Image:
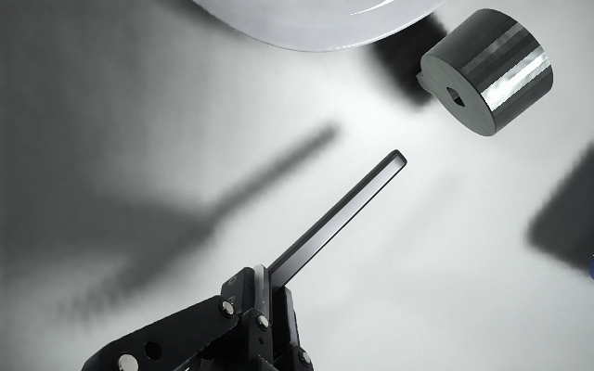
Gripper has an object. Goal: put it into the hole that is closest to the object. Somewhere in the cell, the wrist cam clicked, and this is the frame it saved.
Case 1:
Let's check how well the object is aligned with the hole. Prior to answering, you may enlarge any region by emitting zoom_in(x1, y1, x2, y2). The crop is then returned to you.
zoom_in(320, 50, 510, 240)
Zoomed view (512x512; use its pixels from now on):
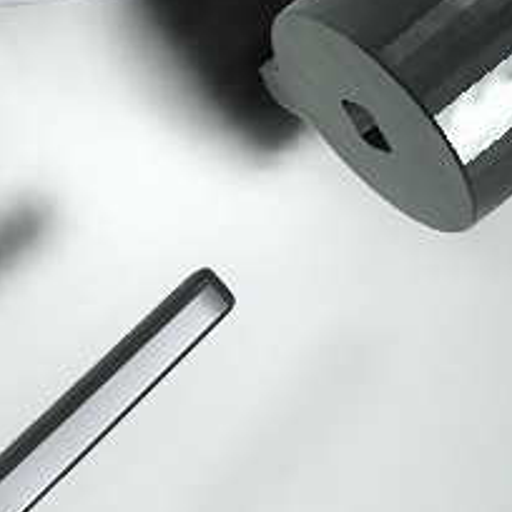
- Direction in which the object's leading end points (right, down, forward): [0.72, -0.69, 0.03]
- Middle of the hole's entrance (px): x=366, y=126
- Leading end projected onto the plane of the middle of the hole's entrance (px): x=390, y=145
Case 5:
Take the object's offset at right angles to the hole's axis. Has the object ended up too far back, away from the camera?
No
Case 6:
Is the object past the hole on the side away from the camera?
No
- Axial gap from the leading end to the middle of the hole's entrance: 37.6 mm
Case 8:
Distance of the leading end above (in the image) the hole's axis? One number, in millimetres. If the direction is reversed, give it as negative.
-5.3
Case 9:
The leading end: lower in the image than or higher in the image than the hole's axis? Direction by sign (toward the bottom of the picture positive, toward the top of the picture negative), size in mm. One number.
5.3
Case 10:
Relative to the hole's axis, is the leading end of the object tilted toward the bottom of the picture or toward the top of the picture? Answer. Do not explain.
Up
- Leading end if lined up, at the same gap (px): x=201, y=261
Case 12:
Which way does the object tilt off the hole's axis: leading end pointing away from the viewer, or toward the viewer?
Away
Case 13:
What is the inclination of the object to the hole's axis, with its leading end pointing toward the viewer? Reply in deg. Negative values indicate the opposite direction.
-8.6
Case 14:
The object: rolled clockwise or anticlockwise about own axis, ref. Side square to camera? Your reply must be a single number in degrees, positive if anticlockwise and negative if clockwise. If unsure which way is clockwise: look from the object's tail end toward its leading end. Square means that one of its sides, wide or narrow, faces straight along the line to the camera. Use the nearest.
-19.8
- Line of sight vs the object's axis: 74.3°
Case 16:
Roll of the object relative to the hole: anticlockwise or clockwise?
Anticlockwise
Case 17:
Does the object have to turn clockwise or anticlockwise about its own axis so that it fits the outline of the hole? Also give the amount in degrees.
Clockwise, 14.0°
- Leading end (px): x=221, y=282
